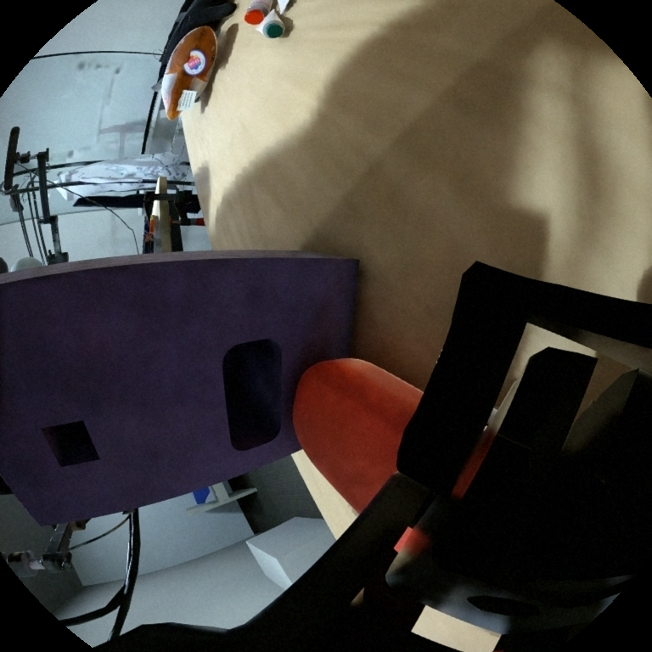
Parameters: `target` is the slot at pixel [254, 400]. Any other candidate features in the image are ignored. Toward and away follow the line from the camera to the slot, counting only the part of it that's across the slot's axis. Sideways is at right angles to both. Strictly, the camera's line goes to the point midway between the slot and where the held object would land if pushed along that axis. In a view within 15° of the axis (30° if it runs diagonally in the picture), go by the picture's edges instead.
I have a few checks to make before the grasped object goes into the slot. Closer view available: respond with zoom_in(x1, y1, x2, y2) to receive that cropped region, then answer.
zoom_in(170, 250, 430, 510)
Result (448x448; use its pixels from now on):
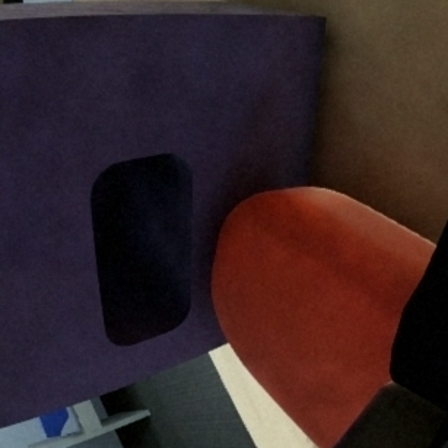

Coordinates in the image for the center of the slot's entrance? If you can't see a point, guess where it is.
(146, 259)

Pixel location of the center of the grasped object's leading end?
(244, 243)

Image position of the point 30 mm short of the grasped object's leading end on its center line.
(344, 330)

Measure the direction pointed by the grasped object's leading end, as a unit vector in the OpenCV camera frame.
[-0.60, -0.36, 0.71]

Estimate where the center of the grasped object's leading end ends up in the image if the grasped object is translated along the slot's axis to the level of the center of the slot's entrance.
(237, 237)

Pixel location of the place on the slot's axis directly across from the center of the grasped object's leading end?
(152, 266)

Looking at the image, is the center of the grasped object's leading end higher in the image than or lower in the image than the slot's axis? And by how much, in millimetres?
higher, 15 mm

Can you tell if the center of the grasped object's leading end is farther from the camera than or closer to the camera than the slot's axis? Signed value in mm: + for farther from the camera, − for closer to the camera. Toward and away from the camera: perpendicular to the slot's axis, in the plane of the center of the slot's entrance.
+15

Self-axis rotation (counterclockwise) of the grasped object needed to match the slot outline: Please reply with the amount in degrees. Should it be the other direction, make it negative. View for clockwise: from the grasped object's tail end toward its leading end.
+7

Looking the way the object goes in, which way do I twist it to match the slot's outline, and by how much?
Counterclockwise, 7°

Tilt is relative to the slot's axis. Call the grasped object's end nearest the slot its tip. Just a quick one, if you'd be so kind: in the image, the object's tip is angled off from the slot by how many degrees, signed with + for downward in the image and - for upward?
-4°

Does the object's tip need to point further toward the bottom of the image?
Yes
